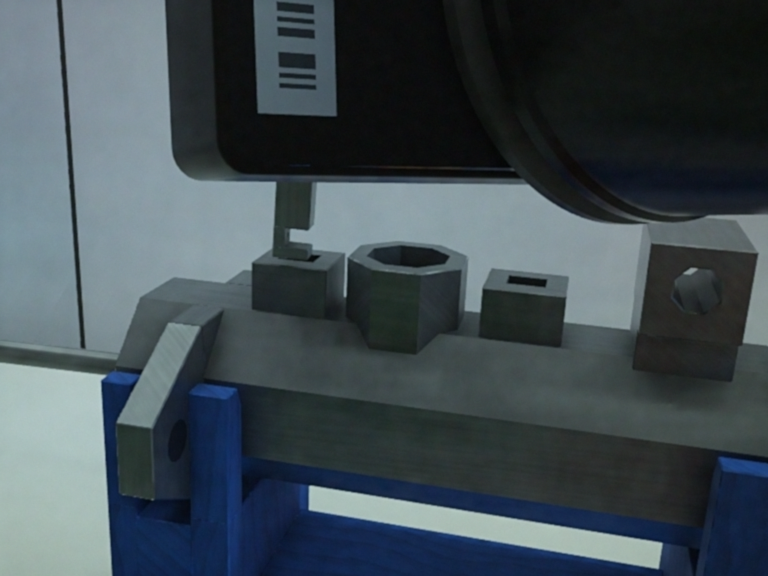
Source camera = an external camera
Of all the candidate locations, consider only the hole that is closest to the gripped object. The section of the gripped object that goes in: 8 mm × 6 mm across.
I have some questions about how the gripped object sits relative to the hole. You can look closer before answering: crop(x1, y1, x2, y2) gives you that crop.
crop(230, 170, 370, 310)
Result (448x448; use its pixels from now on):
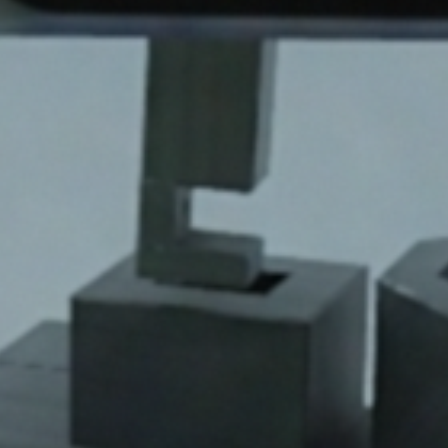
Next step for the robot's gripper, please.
Tilt the gripped object's top 3° left, pivoting on its lower end. Roll it 6° clockwise, as seen from its top. Shift the gripped object 1.7 mm right and 8.7 mm farther from the camera. Then push it straight in.
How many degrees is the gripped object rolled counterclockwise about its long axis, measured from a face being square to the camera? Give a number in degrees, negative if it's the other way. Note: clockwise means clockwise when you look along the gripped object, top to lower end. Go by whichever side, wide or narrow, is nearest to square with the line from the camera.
-12
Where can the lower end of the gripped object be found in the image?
(198, 274)
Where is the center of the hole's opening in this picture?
(223, 278)
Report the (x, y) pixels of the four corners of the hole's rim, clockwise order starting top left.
(150, 284), (181, 261), (294, 273), (266, 296)
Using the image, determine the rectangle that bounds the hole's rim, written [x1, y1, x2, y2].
[150, 261, 294, 296]
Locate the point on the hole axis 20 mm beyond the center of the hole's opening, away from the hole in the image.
(227, 8)
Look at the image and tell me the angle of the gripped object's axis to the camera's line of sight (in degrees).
75
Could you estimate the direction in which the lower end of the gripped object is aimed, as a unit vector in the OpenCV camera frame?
[-0.09, 0.95, 0.29]
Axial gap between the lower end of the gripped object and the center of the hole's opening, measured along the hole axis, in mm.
2.7 mm
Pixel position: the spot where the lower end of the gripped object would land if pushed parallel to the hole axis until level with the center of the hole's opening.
(198, 311)
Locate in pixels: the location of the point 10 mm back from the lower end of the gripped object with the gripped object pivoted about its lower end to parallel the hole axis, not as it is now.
(200, 134)
